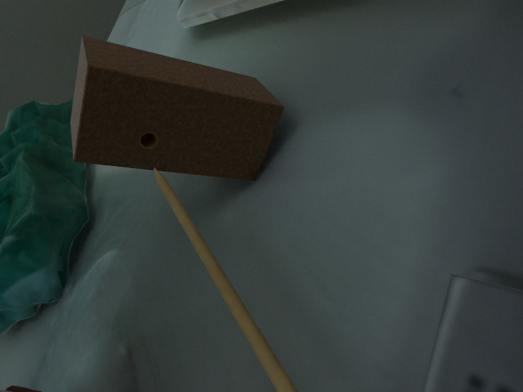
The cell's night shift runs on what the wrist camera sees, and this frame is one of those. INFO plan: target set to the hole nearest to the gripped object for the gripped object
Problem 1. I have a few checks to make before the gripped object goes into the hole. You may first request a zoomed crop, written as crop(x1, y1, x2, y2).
crop(100, 110, 220, 230)
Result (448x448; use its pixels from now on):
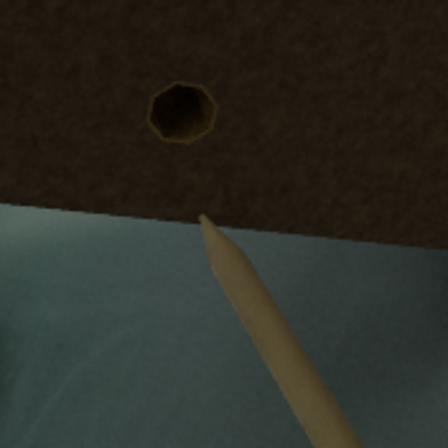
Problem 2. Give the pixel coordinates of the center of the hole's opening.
[182, 113]
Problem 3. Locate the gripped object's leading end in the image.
[202, 216]
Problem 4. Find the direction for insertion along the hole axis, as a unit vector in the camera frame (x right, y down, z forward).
[-0.37, -0.56, 0.74]
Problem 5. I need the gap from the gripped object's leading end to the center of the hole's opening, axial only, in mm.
31
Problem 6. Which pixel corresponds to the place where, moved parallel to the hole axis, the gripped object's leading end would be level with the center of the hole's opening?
[160, 99]
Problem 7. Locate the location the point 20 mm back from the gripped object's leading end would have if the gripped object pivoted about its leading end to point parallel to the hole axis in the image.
[235, 309]
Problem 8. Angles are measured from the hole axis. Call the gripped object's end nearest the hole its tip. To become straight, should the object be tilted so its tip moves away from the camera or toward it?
It should be tilted so its tip moves toward the camera.
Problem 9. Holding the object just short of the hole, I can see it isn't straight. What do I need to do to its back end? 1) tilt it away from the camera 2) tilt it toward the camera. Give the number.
1
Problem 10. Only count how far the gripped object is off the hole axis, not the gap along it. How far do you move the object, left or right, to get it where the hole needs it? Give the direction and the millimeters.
2 mm right
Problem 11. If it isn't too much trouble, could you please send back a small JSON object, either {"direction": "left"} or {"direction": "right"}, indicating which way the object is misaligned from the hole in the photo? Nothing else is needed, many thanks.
{"direction": "left"}
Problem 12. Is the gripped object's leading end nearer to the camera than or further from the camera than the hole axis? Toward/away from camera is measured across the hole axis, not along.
Nearer
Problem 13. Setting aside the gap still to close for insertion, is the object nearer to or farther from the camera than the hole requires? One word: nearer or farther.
nearer
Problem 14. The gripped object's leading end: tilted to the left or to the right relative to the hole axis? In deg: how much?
6° left
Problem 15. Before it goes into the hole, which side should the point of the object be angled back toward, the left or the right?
It should be angled back toward the right.
